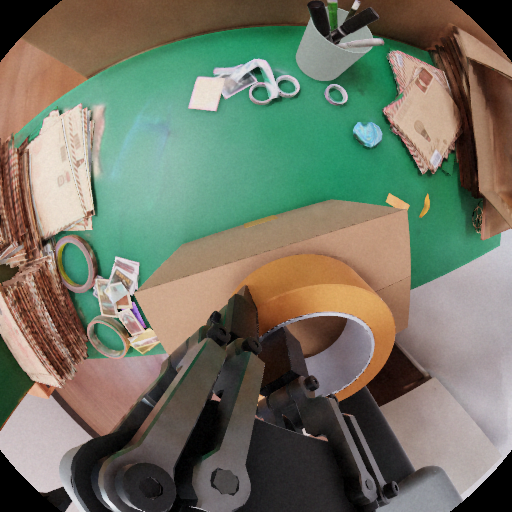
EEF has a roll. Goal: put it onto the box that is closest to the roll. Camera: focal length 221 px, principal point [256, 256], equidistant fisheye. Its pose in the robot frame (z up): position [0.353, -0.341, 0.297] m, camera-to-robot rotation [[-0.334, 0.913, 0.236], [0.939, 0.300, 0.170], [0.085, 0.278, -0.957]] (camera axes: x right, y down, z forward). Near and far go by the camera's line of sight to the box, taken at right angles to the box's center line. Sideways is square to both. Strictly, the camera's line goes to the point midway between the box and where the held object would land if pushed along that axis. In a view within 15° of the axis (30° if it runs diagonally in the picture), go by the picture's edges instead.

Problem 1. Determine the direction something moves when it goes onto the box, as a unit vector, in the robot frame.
[0.00, 0.00, -1.00]
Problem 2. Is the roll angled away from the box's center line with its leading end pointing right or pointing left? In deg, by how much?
5 degrees right
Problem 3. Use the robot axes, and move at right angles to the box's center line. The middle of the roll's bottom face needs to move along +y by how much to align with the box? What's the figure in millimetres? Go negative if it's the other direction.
1.2
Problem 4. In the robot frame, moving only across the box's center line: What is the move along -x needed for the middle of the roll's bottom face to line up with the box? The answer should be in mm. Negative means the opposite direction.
-2.0
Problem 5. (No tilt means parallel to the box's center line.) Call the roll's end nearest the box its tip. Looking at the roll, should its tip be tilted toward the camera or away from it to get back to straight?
away
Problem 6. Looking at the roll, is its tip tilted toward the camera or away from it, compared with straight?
toward
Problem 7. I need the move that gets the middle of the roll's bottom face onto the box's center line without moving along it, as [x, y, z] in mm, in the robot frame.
[2.0, 1.2, 0.0]
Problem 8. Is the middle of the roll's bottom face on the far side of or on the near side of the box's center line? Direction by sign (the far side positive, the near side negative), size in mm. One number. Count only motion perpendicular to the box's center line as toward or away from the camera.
-2.3
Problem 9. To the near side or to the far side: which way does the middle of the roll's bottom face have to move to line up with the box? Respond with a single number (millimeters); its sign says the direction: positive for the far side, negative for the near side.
2.3
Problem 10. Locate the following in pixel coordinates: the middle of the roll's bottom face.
[299, 324]
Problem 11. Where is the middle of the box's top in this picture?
[297, 321]
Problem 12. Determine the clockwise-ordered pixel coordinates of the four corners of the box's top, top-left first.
[132, 292], [407, 208], [408, 327], [197, 397]
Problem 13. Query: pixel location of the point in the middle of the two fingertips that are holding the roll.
[254, 296]
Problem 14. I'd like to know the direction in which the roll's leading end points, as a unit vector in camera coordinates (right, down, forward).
[-0.02, -0.34, 0.94]
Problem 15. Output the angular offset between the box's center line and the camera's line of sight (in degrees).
37
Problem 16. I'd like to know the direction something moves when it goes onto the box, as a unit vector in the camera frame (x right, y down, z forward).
[-0.08, -0.28, 0.96]
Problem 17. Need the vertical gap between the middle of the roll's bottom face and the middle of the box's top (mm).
8.4
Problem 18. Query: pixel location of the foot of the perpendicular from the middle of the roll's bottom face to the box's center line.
[300, 327]
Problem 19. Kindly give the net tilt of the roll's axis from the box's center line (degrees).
5
